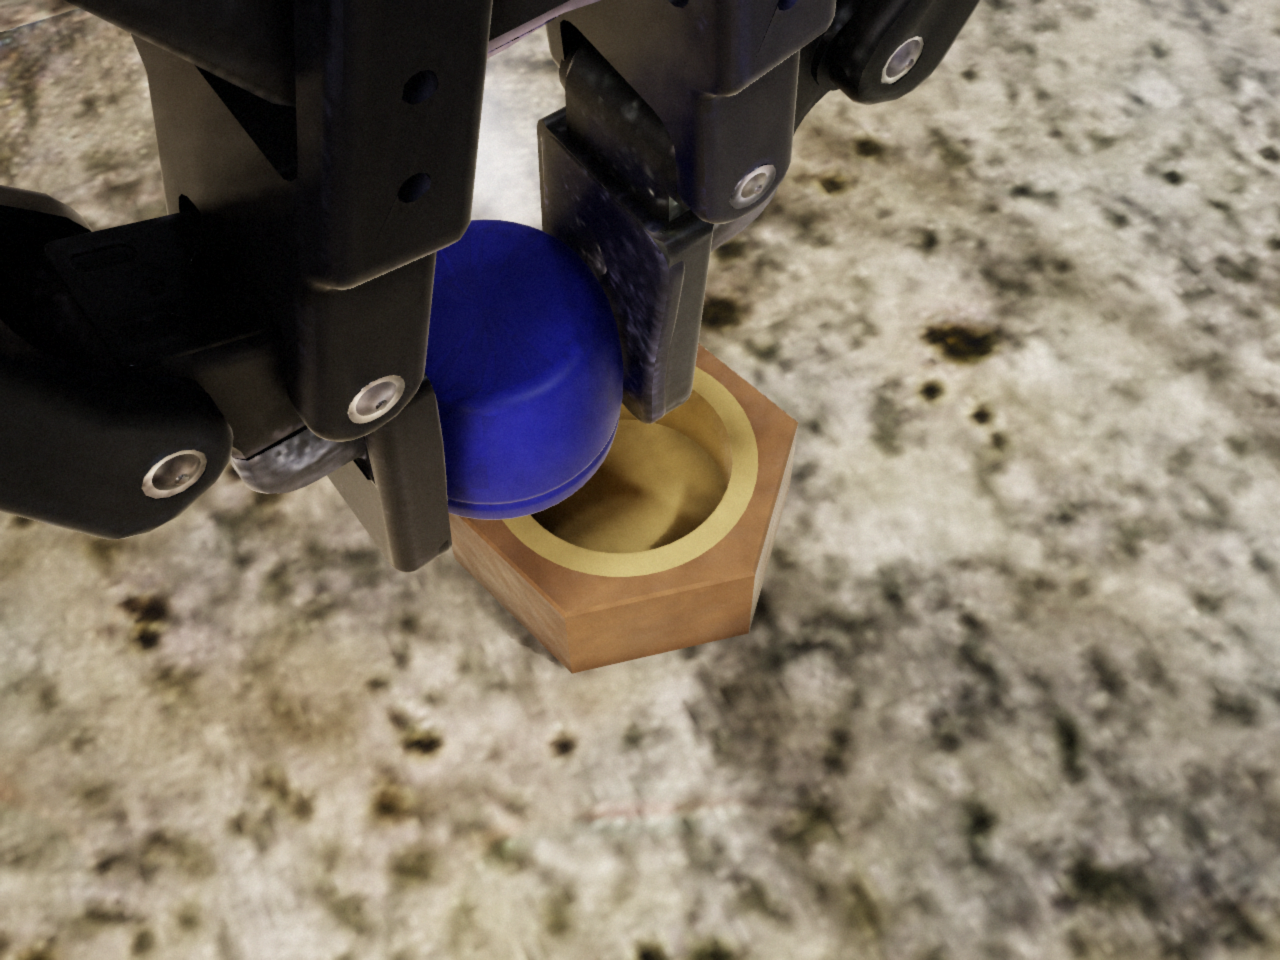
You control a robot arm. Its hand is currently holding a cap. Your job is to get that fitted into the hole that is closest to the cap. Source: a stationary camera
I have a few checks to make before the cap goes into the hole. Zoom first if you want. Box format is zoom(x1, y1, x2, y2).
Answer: zoom(190, 280, 870, 960)
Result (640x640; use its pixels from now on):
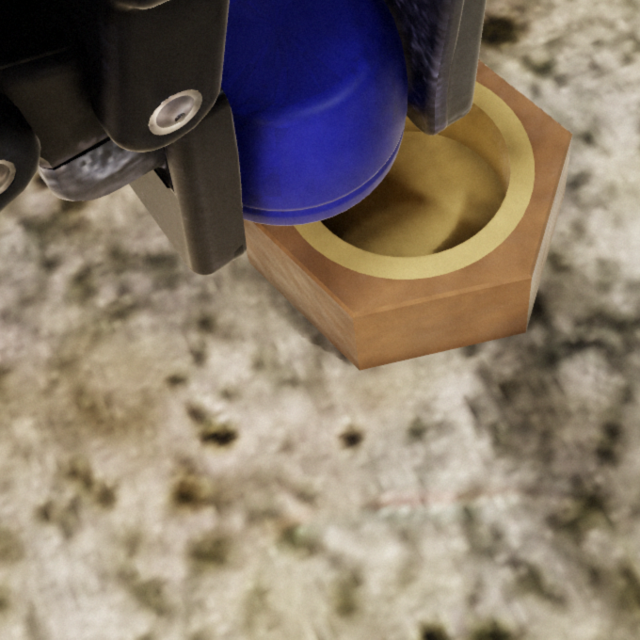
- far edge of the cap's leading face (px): [281, 37]
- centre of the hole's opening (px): [406, 166]
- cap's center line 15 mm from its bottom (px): [281, 65]

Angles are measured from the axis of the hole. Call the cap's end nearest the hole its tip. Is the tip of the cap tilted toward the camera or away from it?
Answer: away

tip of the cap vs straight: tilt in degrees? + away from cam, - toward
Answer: +4°

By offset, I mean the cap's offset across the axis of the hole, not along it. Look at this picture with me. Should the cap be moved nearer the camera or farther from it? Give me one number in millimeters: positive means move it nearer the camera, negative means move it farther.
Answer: -12.8 mm

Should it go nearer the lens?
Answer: No
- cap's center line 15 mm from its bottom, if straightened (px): [275, 58]
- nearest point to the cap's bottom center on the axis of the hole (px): [400, 42]
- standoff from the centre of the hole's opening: 30.8 mm
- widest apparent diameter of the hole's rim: 208 px
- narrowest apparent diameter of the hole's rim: 173 px

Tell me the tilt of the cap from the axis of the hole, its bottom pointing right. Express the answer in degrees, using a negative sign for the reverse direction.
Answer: -2
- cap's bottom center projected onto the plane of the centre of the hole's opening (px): [308, 247]
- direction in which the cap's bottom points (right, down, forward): [-0.04, 0.49, 0.87]
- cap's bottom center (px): [288, 129]
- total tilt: 5 deg
